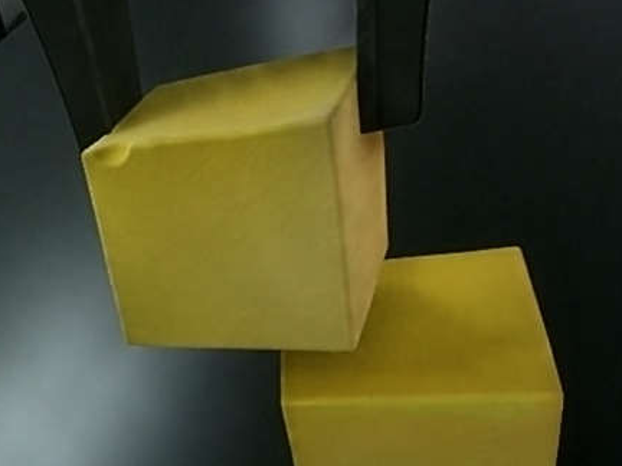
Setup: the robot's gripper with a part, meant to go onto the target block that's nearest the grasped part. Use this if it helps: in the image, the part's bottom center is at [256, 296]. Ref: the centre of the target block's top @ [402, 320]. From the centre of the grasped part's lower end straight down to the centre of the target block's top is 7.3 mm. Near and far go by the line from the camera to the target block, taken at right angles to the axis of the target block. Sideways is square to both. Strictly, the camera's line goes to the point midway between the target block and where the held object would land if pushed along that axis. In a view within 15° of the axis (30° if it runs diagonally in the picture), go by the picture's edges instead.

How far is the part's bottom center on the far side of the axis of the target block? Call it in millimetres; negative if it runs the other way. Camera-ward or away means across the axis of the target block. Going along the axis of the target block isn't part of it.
1
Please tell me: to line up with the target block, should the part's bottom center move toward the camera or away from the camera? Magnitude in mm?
toward, 1 mm
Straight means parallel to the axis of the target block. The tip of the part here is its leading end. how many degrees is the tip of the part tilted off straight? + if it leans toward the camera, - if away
+12°
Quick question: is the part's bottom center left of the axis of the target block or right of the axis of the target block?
left
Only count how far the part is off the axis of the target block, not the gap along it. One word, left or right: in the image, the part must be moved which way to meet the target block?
right
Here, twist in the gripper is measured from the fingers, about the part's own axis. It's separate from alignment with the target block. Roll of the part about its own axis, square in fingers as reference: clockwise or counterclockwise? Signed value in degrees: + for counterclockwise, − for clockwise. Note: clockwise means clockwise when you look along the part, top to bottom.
-10
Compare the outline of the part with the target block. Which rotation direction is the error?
Clockwise
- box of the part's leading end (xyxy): [122, 245, 390, 353]
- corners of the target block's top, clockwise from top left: [285, 264], [523, 243], [565, 399], [277, 400]
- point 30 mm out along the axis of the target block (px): [397, 159]
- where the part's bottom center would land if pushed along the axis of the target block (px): [261, 328]
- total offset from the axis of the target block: 20 mm
